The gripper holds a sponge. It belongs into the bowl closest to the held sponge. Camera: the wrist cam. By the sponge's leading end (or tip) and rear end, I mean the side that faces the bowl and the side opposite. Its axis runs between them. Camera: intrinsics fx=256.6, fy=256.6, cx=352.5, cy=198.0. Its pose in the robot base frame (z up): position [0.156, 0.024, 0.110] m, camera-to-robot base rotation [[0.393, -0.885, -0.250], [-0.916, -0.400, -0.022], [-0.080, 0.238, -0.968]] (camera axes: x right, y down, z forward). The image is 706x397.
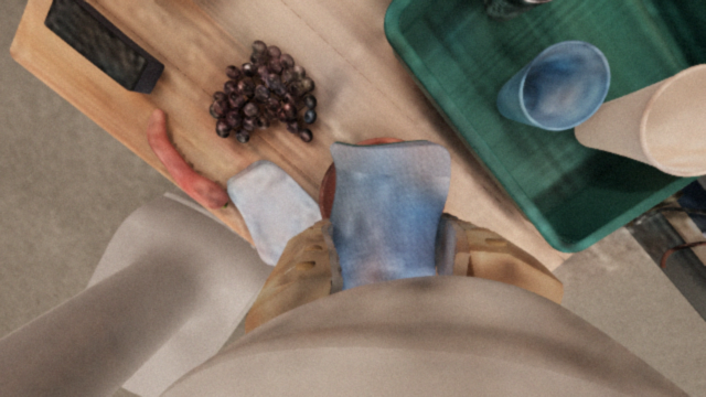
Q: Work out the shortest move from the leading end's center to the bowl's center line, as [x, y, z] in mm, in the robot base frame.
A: [-13.1, -6.9, 0.0]
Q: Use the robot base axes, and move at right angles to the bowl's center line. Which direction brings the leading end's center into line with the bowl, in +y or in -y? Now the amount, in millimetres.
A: 6.9 mm -y
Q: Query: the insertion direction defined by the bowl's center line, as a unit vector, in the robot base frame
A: [0.00, 0.00, -1.00]
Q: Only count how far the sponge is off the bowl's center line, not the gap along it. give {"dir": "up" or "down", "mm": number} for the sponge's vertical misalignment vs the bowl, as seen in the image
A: {"dir": "up", "mm": 14.8}
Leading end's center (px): [384, 225]
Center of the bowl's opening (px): [380, 201]
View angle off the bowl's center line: 15°
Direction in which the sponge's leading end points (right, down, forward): [0.09, -0.29, 0.95]
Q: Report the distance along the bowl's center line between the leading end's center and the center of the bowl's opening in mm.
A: Can't tell exactly from nearly end-on: probably 120 to 152 mm. A look from the side would settle it.
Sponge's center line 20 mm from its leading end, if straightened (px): [385, 235]
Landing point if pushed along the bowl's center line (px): [380, 189]
